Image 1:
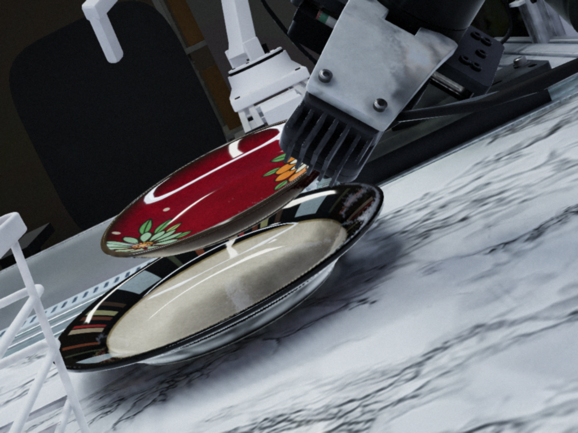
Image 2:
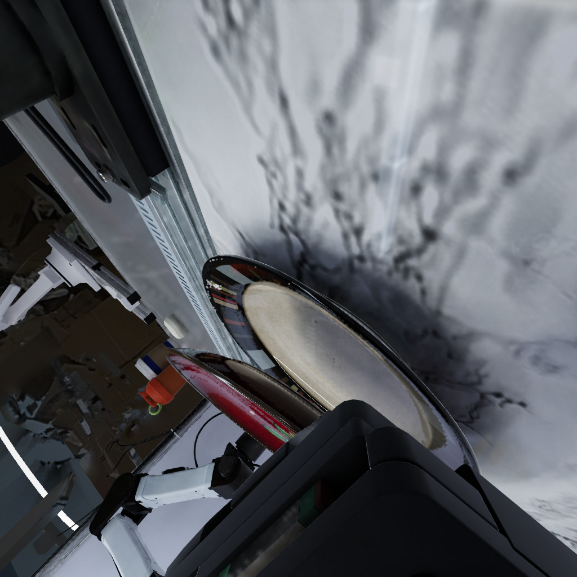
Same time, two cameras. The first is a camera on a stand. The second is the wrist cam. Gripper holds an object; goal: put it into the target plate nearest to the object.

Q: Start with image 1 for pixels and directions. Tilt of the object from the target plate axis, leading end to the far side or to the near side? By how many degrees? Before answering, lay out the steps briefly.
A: If it were straight, the object would be seen about 79° from end-on
It's seen about 73° from end-on
Its tail end leans 79 - 73 = 6° to the near side, so its leading end points to the far side
Answer: far side, 6°
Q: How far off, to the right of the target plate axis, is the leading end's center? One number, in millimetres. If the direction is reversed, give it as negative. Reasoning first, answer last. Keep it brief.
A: Leading end at (237, 206), target plate at (216, 265)
Gap along the axis ≈ 29.6 mm
Pushed straight in, it lands at (258, 249)
Its miss has a component of 45.0 px right
Scale that way ≈ 1.63 px/mm
Offset = 45.0 / 1.63 = 27.6 mm
Answer: 27.6
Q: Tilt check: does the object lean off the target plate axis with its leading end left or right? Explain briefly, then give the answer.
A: Leading end at (237, 206)
20 mm back along its center line: (222, 178)
If it were straight, that would be at (223, 177)
The difference has a component of 1.0 px left
At about 1.68 px/mm, that's 1.0 / 1.68 = 0.6 mm
Its tail end leans asin(0.6 / 20) = 2° that way, so its leading end points right
Answer: right
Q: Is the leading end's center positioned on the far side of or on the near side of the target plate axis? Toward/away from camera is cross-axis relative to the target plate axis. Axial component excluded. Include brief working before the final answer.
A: Image 1: leading end at (237, 206), target plate at (216, 265)
Image 2: leading end at (293, 411), target plate at (314, 382)
Let g be the gap along the axis, d the offset away from image 1's camera, and s the offset to the right in image 1
s ≈ 27.7 mm
In image 1 it looks 25.7 mm out along the axis: 0.97 g + 0.23 d - 0.01 s = 25.7
In image 2 it looks 1.5 mm across the axis (right is positive): -0.93 d - 0.36 s = 1.5
Solving: g = 29.7 mm, d = -12.3 mm
Answer: near side
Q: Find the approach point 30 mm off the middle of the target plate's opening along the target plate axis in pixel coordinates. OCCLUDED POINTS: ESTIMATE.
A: (195, 223)
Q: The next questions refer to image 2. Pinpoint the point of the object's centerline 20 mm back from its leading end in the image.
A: (274, 441)
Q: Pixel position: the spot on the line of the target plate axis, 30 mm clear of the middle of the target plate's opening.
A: (286, 416)
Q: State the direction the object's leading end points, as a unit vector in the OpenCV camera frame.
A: [0.57, -0.71, 0.42]
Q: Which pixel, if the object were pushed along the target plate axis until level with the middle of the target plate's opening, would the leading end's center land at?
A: (324, 374)
